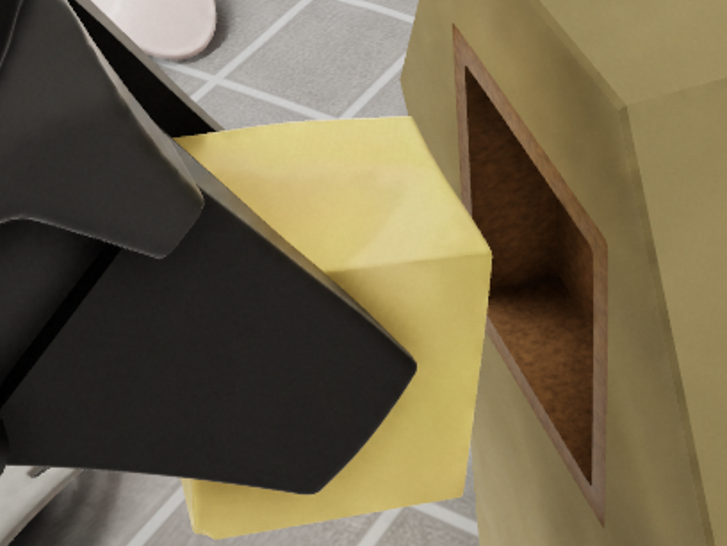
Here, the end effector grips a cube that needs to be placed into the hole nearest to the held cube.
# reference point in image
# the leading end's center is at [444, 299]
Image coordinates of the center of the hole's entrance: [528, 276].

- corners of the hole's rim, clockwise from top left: [464, 62], [596, 246], [591, 488], [476, 298]
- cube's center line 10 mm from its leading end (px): [367, 308]
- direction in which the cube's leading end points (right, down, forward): [0.95, -0.11, 0.30]
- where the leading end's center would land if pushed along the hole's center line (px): [526, 274]
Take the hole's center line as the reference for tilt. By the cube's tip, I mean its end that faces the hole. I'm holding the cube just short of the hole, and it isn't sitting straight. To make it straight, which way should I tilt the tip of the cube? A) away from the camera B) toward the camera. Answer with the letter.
B
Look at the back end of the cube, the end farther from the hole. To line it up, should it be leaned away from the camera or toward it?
Away
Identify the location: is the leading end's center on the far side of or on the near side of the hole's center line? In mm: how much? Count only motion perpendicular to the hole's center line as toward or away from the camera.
far side, 0.5 mm
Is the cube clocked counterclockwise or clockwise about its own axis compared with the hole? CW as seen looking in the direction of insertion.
counterclockwise
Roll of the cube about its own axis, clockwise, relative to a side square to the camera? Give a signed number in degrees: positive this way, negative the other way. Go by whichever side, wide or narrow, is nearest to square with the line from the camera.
34
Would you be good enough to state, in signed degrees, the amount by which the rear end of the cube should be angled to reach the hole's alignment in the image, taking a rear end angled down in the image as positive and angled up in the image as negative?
+10°
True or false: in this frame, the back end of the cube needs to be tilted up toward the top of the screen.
False
